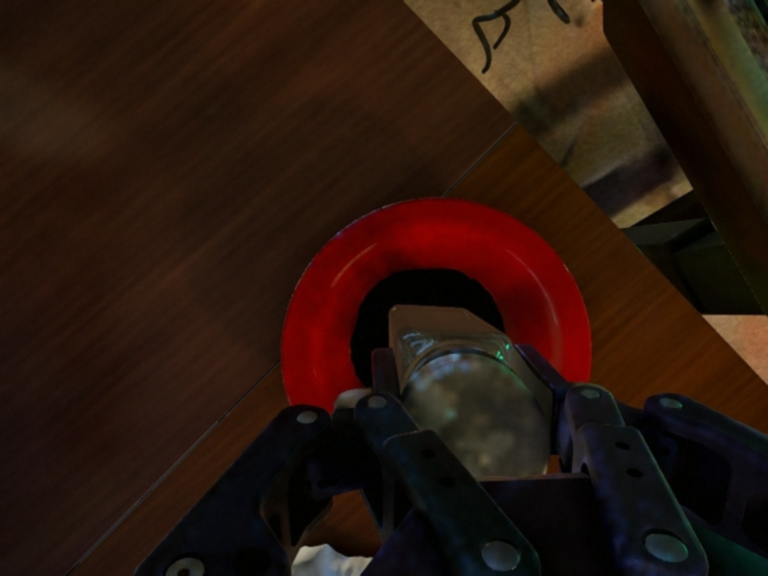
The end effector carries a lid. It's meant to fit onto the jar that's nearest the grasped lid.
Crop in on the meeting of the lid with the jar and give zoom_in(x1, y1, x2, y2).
zoom_in(340, 256, 660, 576)
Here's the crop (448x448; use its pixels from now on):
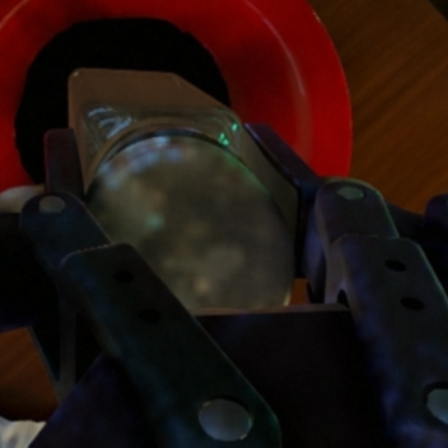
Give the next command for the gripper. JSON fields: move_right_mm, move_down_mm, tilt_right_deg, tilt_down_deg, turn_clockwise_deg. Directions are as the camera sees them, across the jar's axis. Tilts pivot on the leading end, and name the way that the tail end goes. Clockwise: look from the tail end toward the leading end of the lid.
{"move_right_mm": 0.3, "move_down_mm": -3.5, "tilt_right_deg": 0, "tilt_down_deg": 4, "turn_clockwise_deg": 0}
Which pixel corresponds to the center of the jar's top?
(179,223)
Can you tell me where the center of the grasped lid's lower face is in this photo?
(180,241)
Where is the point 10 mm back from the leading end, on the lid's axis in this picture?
(190,255)
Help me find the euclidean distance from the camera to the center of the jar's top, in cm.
15.2 cm
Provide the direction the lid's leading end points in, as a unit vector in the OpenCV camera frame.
[-0.03, 0.03, 1.00]
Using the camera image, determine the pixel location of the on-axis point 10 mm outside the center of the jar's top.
(190,239)
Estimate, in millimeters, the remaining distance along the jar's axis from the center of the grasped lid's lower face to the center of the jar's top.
1.6 mm
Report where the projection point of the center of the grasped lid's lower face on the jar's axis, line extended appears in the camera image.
(181,226)
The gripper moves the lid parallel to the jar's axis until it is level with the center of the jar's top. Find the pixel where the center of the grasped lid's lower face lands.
(178,239)
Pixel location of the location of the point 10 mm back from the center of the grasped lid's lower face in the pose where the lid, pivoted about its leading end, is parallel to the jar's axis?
(190,258)
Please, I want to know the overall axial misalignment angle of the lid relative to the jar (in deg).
4 deg
